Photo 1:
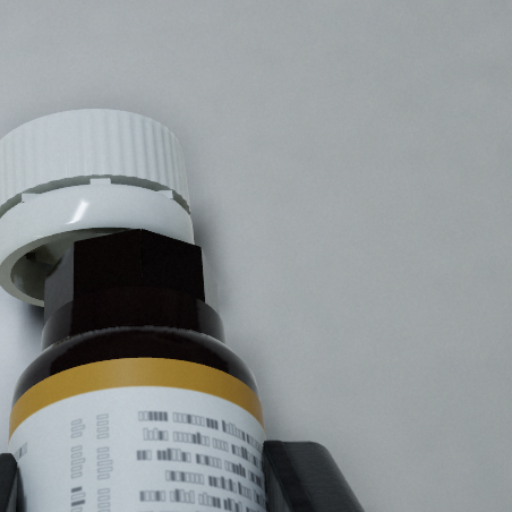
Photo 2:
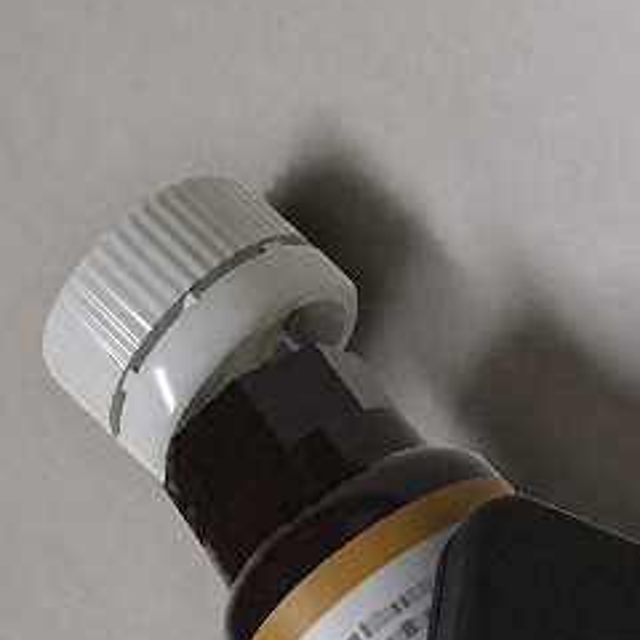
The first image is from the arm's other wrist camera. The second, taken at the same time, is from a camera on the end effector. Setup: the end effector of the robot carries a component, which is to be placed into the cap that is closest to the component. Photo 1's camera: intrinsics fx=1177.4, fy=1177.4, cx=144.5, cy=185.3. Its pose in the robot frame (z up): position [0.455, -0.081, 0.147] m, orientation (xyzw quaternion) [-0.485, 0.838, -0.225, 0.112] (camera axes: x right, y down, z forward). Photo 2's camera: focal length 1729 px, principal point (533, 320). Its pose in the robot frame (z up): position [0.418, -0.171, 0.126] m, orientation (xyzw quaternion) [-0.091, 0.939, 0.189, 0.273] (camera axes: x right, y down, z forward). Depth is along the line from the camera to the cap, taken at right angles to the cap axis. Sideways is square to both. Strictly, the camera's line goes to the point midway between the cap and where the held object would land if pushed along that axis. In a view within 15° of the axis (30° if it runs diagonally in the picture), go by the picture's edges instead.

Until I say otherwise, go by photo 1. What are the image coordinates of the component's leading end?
(131, 280)

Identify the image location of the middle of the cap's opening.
(94, 271)

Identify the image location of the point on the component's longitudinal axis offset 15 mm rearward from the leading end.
(136, 409)

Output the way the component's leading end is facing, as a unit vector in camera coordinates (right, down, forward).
[-0.04, -0.77, 0.63]

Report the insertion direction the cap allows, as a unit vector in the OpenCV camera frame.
[-0.09, -0.87, 0.48]

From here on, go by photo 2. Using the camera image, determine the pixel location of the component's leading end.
(260, 419)

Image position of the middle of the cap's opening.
(264, 386)

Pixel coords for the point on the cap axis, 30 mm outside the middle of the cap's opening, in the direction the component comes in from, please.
(529, 634)

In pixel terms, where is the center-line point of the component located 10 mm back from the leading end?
(332, 517)

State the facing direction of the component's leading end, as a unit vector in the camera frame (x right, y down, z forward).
[-0.59, -0.72, 0.36]

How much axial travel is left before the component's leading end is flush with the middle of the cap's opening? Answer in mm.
4 mm

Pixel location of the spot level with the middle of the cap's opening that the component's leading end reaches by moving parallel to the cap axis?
(222, 383)

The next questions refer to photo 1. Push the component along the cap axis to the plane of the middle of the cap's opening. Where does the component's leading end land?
(127, 242)

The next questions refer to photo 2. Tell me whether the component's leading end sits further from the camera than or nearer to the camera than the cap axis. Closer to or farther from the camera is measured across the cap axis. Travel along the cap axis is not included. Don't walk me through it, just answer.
nearer

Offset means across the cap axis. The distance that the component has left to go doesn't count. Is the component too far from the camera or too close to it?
Too close to the camera, by 7 mm.

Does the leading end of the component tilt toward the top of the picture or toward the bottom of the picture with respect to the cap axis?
up

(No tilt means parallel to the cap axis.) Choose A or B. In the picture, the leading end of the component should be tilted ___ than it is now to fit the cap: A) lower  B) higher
A

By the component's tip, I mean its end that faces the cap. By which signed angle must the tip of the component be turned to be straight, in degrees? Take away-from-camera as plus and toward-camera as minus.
-5°

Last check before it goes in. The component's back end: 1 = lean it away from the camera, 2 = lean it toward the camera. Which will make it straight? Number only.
1
